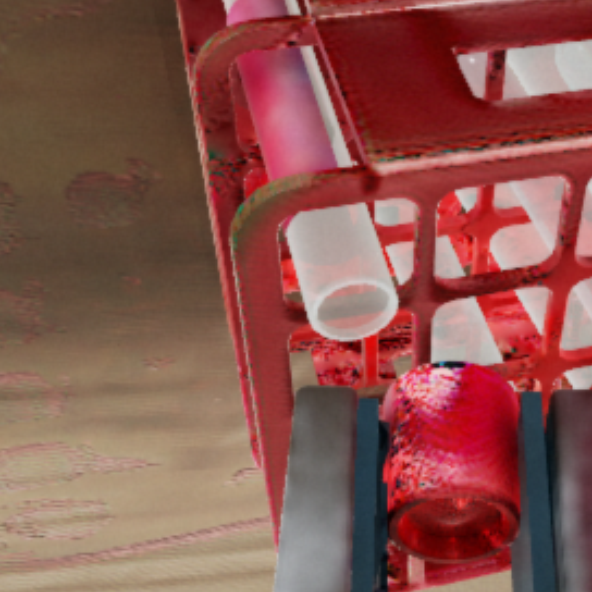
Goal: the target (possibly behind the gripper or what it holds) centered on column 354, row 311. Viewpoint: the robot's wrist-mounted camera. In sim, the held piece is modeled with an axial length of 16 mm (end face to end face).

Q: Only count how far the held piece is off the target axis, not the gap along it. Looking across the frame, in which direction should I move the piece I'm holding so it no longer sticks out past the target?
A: To the left.
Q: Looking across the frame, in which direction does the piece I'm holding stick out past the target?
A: To the right.
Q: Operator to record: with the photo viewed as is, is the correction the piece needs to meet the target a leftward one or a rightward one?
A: Leftward
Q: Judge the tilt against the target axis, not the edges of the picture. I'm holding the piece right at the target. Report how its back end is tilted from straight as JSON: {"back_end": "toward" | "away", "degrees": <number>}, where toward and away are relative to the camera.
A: {"back_end": "toward", "degrees": 4}
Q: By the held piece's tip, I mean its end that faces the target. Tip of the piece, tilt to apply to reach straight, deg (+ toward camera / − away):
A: 4°
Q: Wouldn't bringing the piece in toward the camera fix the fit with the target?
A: No
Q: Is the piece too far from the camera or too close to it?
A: Too close to the camera, by 9 mm.
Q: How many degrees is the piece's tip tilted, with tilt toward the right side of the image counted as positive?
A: 14°
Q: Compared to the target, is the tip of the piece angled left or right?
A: Right.
